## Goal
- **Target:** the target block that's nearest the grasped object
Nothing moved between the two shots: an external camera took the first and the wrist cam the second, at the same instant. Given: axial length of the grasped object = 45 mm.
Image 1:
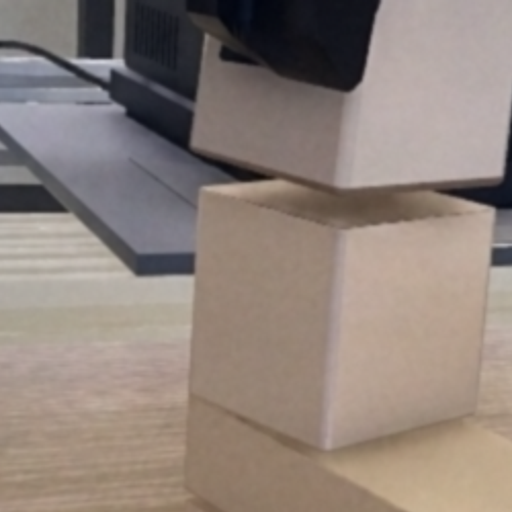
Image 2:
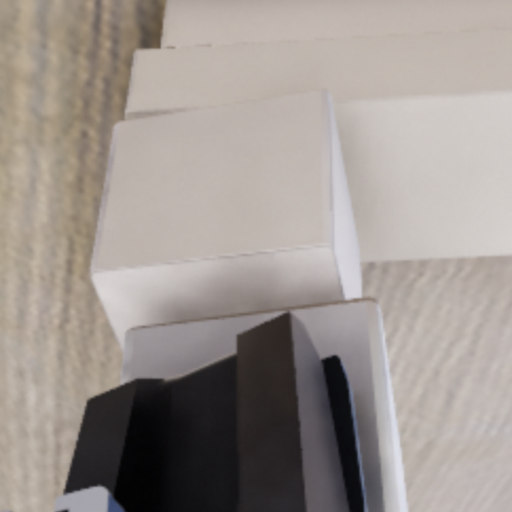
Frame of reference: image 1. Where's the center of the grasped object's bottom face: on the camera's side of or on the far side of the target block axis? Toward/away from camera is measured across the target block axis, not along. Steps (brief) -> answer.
Image 1: leading end at (345, 169), target block at (349, 197)
Image 2: leading end at (269, 394), target block at (237, 345)
Let g be the gap along the axis, d the offset away from image 1's camera, and s the offset to the right in image 1
s ≈ -0.8 mm
In image 1 it looks 3.7 mm out along the axis: 0.98 g + 0.19 d = 3.7
In image 2 it looks 4.3 mm across the axis (right is positive): -0.87 d + 0.5 s = 4.3
Solving: g = 4.8 mm, d = -5.4 mm
=> camera's side
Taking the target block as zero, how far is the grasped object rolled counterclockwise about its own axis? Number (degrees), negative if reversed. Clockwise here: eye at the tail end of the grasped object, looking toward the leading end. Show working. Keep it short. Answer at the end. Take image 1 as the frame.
Across its leading end, its midline runs from (256, 175) to (426, 163)
Matched to the target block, that would run from (257, 175) to (425, 163)
So it's rolled about 1° clockwise
=> -1
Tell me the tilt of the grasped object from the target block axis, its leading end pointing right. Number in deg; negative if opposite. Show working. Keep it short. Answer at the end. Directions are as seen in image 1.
Leading end at (345, 169)
10 mm back along its center line: (353, 94)
If it were straight, that would be at (350, 93)
The difference has a component of 2.4 px right
At about 7.64 px/mm, that's 2.4 / 7.64 = 0.3 mm
Its tail end leans asin(0.3 / 10) = 2° that way, so its leading end points left
=> -2
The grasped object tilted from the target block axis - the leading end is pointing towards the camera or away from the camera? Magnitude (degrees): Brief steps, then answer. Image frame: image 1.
If it were straight, the grasped object would be seen about 80° from end-on
It's seen about 80° from end-on
Its tail end leans 80 - 80 = 0°
=> 0°
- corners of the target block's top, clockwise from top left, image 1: (196, 186), (359, 171), (503, 208), (338, 229)
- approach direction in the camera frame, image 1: [-0.07, 0.96, 0.27]
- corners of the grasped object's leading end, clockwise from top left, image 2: (117, 324), (378, 290), (402, 454), (179, 480)
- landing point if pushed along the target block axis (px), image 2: (270, 365)
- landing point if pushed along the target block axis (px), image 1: (342, 204)
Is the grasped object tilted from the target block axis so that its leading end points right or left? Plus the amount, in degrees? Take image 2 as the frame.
left, 1°
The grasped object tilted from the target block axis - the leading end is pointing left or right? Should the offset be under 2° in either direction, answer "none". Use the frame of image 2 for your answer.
none
